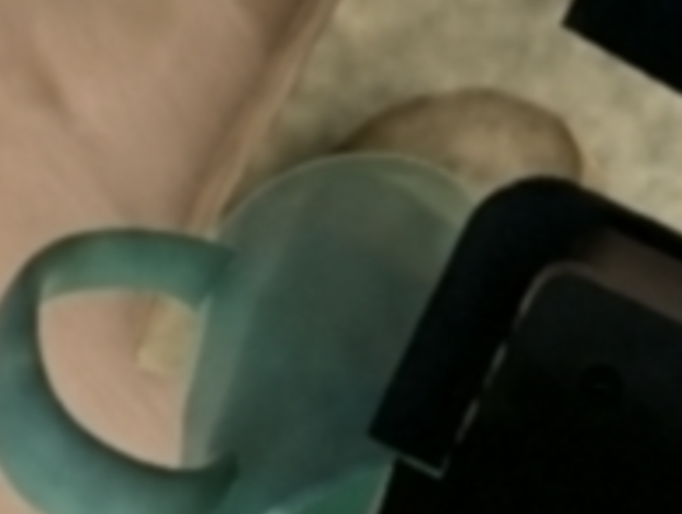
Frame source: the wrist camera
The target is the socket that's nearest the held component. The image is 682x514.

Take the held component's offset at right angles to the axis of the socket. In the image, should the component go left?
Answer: No

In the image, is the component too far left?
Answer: Yes
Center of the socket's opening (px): (453, 238)
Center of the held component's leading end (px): (355, 294)
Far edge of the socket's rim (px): (498, 365)
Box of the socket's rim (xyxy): [291, 88, 608, 375]
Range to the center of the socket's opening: 26.2 cm
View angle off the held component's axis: 33°
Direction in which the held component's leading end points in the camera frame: [-0.16, -0.36, 0.92]
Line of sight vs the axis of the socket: 31°
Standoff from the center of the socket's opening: 10 mm
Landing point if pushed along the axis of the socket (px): (349, 272)
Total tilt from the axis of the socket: 1°
